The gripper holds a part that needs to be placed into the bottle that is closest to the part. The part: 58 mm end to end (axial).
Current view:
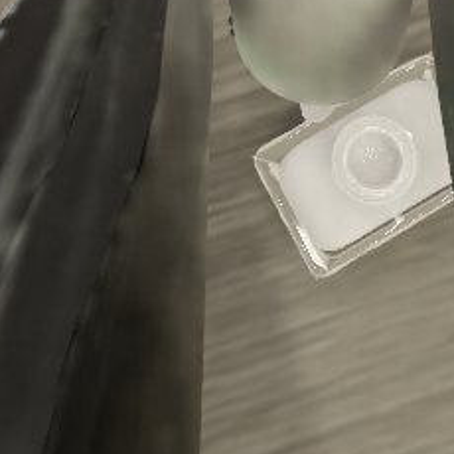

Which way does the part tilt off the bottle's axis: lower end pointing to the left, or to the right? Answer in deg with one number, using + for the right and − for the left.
-3.7

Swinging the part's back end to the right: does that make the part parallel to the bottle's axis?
No

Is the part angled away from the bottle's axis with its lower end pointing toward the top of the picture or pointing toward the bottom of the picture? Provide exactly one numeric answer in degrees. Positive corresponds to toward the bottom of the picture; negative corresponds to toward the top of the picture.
13.4

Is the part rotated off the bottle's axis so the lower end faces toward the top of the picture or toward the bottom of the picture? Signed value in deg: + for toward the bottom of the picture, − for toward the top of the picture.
13.4
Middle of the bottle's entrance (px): (374, 159)
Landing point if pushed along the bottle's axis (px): (330, 126)
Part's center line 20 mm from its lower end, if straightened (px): (306, 98)

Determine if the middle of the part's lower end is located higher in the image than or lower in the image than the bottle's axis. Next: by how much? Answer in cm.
0.43 cm higher
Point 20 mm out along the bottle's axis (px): (372, 154)
